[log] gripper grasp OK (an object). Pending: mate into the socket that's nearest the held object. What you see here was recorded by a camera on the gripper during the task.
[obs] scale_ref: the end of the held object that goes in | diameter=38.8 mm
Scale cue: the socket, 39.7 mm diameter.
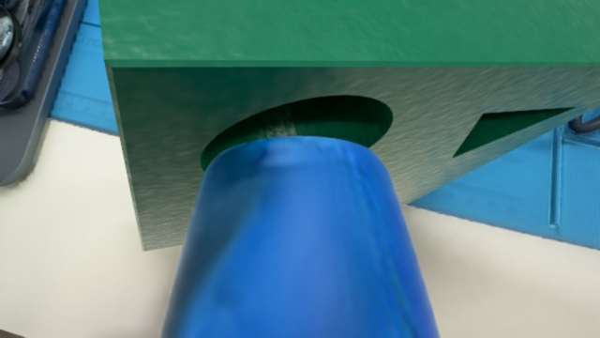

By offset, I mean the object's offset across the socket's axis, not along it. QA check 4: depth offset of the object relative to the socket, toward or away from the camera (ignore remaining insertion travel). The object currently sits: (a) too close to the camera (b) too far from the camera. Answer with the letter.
a
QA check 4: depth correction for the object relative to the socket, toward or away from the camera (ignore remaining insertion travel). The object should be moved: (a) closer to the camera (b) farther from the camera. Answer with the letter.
b
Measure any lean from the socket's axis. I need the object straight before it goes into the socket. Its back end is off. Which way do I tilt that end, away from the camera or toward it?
Away from the camera.
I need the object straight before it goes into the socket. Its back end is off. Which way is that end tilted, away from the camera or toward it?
Toward the camera.
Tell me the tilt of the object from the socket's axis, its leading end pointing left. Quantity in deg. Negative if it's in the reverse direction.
-12.3
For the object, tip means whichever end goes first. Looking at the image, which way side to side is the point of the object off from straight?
Right
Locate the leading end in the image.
(295, 164)
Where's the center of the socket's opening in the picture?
(298, 148)
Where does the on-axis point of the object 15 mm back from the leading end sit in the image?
(297, 255)
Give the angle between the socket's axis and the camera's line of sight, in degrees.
68.9
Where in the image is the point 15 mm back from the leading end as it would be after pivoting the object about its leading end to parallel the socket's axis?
(318, 252)
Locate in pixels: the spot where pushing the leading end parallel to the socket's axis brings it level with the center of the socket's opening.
(285, 125)
